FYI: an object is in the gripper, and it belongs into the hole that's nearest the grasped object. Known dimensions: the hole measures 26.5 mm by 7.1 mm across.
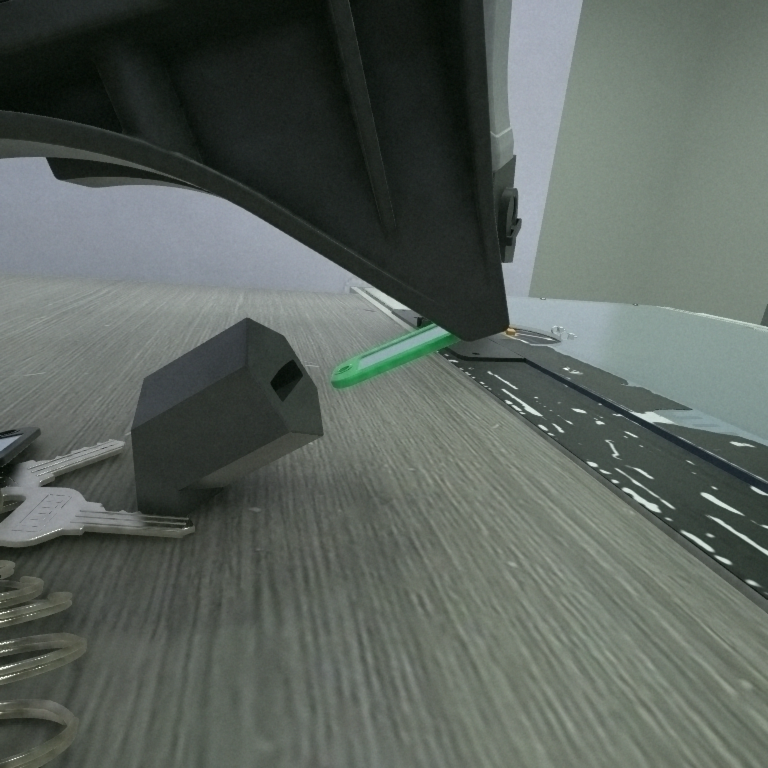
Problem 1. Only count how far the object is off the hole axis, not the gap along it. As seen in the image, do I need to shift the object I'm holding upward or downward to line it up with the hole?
upward
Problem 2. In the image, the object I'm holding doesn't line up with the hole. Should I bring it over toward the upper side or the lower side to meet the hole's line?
upper
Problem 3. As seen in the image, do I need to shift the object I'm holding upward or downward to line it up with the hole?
upward
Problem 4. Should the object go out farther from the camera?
Yes
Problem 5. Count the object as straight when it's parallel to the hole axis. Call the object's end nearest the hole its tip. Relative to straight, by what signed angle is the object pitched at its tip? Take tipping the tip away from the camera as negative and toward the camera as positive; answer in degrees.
+5°
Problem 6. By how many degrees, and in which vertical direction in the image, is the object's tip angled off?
5° up
